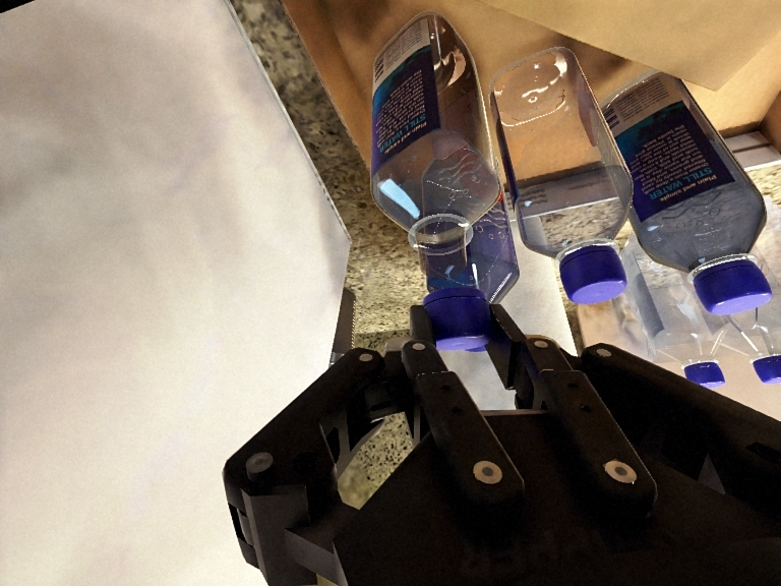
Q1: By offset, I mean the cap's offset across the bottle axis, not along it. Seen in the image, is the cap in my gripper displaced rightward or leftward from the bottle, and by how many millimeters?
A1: Rightward, 3.3 mm
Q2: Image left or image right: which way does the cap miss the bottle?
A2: Image right
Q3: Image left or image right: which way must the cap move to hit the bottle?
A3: Image left
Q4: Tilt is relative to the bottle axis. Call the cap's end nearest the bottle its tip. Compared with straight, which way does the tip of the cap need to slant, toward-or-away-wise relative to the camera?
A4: Away from the camera
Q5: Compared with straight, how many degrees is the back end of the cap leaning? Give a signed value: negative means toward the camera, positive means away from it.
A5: +7.8°
